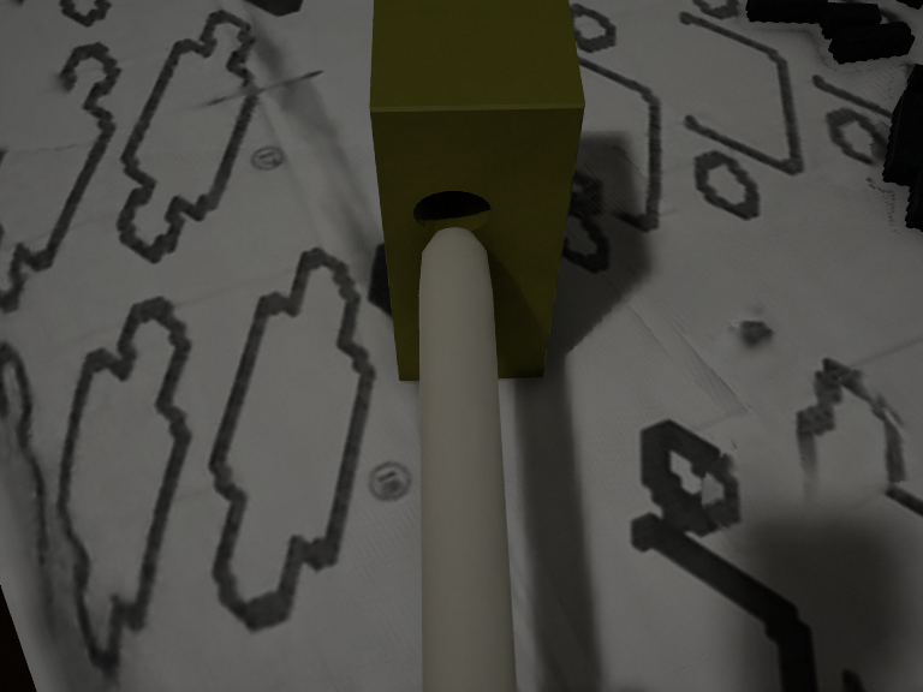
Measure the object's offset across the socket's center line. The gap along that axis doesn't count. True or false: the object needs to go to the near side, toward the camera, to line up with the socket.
True

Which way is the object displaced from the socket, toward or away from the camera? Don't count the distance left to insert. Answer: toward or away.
away

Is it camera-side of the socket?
No.
